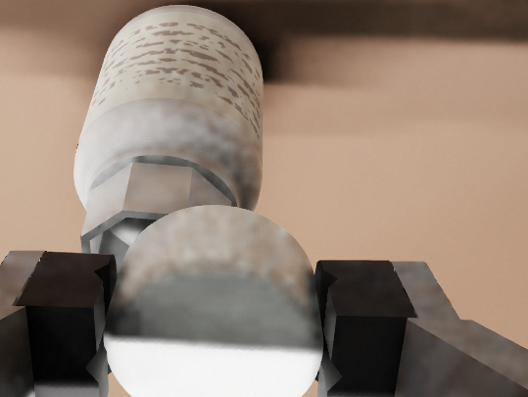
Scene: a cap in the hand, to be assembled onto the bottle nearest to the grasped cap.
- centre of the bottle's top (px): (154, 263)
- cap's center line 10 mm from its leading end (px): (213, 332)
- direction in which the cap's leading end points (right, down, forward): [0.08, -0.50, 0.86]
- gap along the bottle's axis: 4.1 mm
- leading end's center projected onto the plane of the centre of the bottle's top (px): (217, 268)

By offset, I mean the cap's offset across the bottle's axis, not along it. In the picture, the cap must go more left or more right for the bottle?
More left

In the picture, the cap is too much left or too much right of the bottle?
Too much right

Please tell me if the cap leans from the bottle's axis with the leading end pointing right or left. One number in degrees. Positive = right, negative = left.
1

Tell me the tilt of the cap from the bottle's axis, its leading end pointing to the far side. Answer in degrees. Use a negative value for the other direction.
15
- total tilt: 15 deg
